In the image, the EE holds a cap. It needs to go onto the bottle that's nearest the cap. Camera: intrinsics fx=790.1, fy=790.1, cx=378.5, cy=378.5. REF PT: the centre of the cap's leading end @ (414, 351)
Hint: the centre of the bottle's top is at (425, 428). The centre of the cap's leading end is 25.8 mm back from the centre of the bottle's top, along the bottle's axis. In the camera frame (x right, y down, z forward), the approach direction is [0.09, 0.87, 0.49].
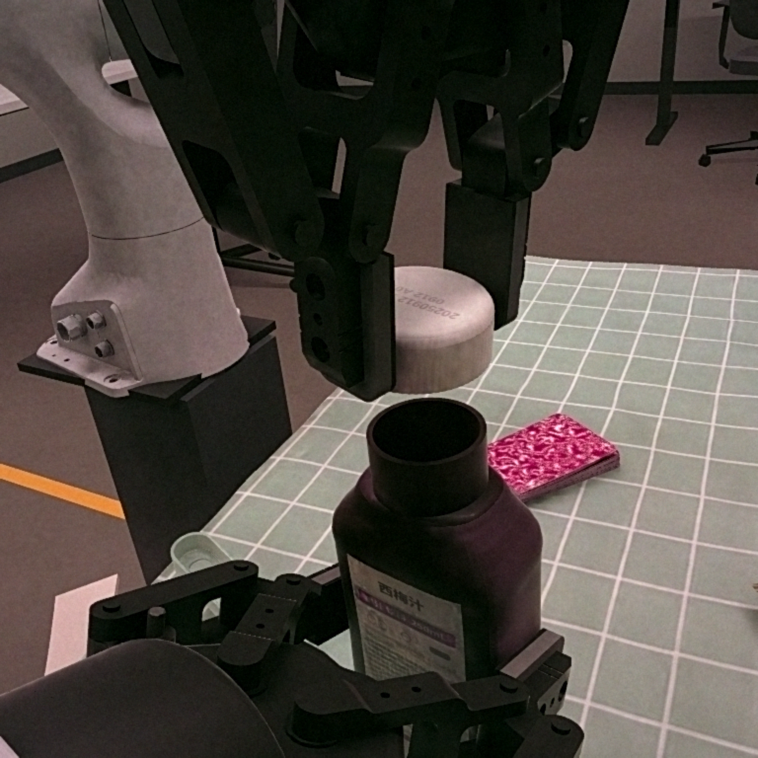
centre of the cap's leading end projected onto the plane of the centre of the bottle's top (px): (420, 431)
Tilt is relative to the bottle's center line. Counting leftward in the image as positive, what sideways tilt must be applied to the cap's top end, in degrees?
4°
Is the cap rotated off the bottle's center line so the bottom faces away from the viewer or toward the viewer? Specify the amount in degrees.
away, 4°
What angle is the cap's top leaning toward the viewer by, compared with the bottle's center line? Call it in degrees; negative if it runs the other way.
4
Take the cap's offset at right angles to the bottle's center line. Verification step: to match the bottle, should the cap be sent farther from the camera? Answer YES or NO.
YES
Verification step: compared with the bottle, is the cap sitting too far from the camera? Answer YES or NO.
NO
